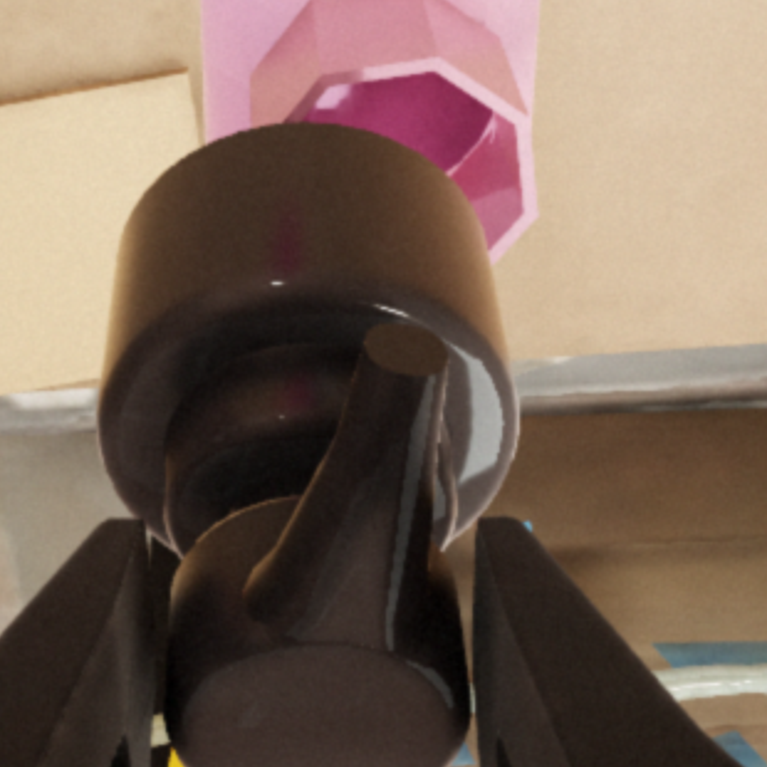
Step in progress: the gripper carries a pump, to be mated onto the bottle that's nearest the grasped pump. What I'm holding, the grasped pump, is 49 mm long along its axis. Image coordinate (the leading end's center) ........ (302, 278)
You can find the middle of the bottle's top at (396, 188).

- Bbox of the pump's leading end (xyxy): [116, 123, 488, 414]
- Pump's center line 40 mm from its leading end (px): (314, 625)
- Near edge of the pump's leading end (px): (278, 123)
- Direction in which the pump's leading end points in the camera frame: [-0.01, -0.54, 0.84]

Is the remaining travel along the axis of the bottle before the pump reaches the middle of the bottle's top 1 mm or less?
No
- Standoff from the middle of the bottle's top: 12 mm
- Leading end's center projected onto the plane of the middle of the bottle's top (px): (297, 214)
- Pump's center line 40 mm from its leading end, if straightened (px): (324, 588)

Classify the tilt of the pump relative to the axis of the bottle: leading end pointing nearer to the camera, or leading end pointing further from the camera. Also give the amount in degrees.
Nearer, 5°

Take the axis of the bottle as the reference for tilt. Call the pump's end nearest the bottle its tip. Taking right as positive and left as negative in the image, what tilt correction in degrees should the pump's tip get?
-2°

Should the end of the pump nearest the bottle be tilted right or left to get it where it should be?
left

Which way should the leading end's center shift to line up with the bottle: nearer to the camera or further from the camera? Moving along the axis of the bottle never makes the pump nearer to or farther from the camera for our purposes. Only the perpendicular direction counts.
Nearer
